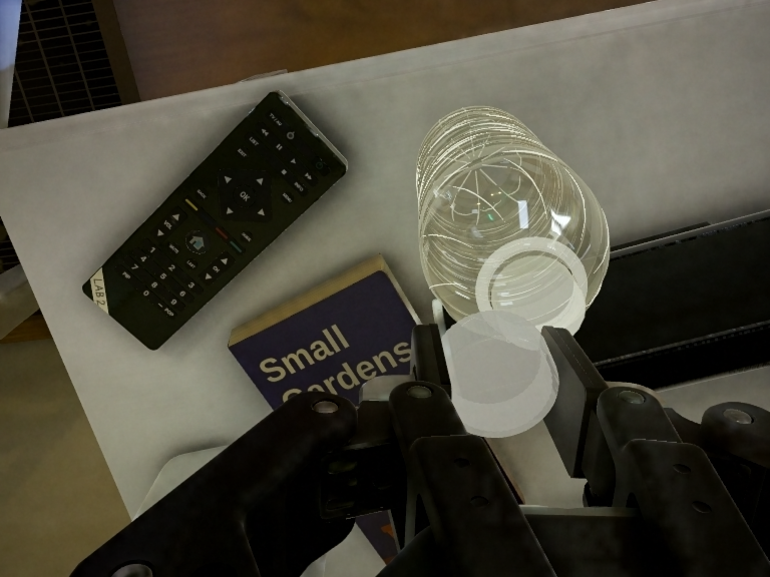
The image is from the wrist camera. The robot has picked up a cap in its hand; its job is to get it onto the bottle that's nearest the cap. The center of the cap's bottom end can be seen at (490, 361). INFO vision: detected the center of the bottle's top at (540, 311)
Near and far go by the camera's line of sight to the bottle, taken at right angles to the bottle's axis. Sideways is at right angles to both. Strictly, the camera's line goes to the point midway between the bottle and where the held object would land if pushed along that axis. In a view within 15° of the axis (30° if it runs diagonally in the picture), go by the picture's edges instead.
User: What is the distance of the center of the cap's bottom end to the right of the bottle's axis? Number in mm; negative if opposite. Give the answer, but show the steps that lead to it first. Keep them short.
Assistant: Leading end at (490, 361), bottle at (540, 311)
Gap along the axis ≈ 13.6 mm
Pushed straight on, it lands at (484, 336)
Its miss has a component of 61.1 px to the left
Scale that way ≈ 3.74 px/mm
Offset = 61.1 / 3.74 = 16.3 mm
Answer: -16.3
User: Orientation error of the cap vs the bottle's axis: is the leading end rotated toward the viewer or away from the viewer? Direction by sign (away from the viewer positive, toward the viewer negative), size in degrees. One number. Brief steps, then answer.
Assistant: Leading end at (490, 361)
10 mm back along its center line: (496, 382)
If it were straight, that would be at (495, 381)
The difference has a component of 0.7 px away from the viewer
At about 3.6 px/mm, that's 0.7 / 3.6 = 0.2 mm
Its tail end leans asin(0.2 / 10) = 1° that way, so its leading end points toward the viewer
Answer: -1
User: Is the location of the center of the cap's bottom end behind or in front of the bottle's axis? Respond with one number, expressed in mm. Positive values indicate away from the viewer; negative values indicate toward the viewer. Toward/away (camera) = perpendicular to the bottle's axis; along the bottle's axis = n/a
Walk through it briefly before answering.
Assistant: Leading end at (490, 361), bottle at (540, 311)
Gap along the axis ≈ 13.6 mm
Pushed straight on, it lands at (484, 336)
Its miss has a component of 7.7 px away from the viewer
Scale that way ≈ 3.29 px/mm
Offset = 7.7 / 3.29 = 2.3 mm
Answer: 2.3
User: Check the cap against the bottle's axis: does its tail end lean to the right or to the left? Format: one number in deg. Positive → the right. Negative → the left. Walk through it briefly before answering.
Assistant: Leading end at (490, 361)
10 mm back along its center line: (496, 382)
If it were straight, that would be at (495, 381)
The difference has a component of 1.2 px to the right
At about 4.18 px/mm, that's 1.2 / 4.18 = 0.3 mm
Its tail end leans asin(0.3 / 10) = 2° that way, so its leading end points to the left
Answer: 2
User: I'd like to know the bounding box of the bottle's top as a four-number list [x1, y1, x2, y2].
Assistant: [495, 269, 585, 350]
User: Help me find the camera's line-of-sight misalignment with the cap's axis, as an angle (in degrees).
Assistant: 31°
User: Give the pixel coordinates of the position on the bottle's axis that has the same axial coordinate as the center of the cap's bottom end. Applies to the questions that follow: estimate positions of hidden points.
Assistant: (550, 334)
